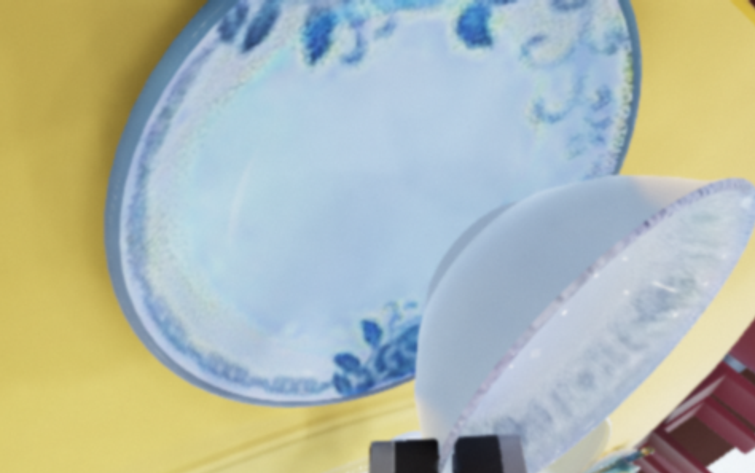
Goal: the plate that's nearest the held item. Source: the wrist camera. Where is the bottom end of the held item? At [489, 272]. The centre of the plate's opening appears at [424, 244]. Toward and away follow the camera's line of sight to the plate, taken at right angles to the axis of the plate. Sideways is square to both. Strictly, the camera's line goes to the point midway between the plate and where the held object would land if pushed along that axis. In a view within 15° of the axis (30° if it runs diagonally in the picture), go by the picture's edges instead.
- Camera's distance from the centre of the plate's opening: 16.4 cm
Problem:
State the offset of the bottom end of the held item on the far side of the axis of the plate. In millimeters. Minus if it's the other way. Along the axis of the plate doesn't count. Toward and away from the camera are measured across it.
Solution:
9
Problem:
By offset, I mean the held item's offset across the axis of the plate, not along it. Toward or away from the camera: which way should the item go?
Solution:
Toward the camera
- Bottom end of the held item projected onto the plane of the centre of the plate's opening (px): [461, 237]
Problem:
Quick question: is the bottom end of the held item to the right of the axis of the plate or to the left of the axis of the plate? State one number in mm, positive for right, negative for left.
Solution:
11
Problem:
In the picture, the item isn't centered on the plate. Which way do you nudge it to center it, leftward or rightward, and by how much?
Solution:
Leftward, 11 mm
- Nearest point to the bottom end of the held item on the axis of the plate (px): [453, 282]
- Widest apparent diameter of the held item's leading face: 162 px
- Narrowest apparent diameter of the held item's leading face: 82 px
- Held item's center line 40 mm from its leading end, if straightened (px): [565, 368]
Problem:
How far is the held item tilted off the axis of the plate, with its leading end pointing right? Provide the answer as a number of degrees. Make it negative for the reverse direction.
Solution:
-7
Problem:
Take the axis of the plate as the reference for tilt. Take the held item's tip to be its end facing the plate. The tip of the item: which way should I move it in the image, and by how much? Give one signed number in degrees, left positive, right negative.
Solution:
-7°
